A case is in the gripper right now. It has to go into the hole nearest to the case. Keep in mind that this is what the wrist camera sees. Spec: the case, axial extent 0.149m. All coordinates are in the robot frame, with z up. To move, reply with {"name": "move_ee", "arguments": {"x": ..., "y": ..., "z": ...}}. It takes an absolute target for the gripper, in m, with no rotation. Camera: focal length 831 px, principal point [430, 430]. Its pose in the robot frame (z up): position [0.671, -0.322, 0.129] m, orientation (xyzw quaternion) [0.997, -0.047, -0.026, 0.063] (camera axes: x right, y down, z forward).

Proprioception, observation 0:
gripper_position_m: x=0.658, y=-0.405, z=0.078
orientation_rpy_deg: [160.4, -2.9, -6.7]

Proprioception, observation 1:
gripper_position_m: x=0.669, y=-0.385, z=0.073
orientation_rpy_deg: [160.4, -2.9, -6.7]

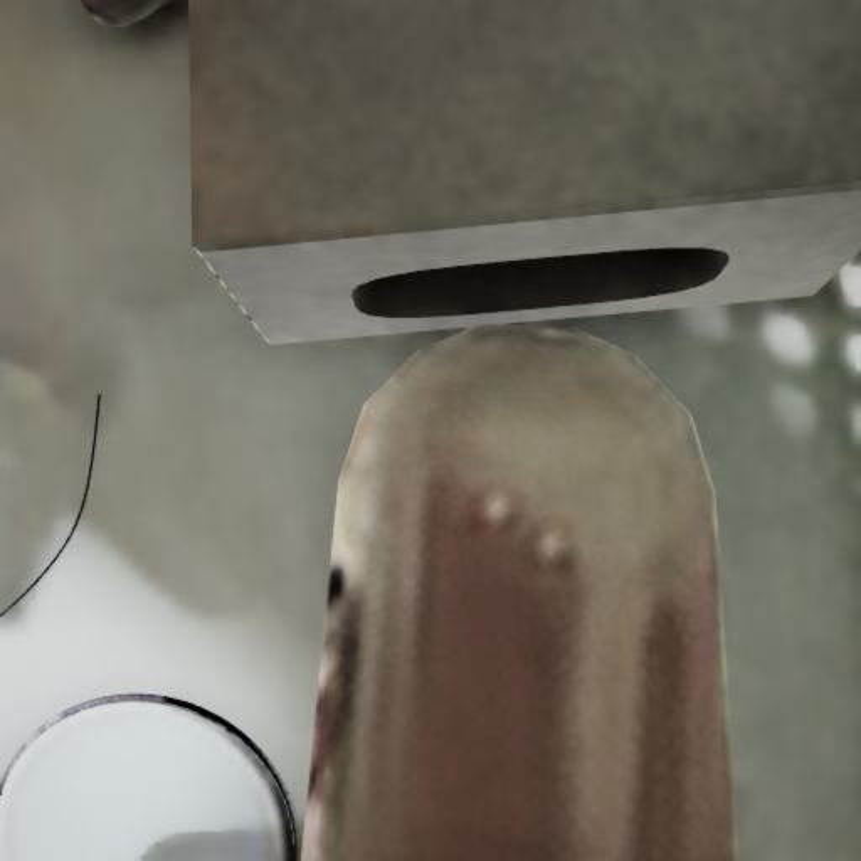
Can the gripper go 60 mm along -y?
{"name": "move_ee", "arguments": {"x": 0.669, "y": -0.445, "z": 0.073}}

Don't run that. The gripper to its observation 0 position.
{"name": "move_ee", "arguments": {"x": 0.658, "y": -0.405, "z": 0.078}}
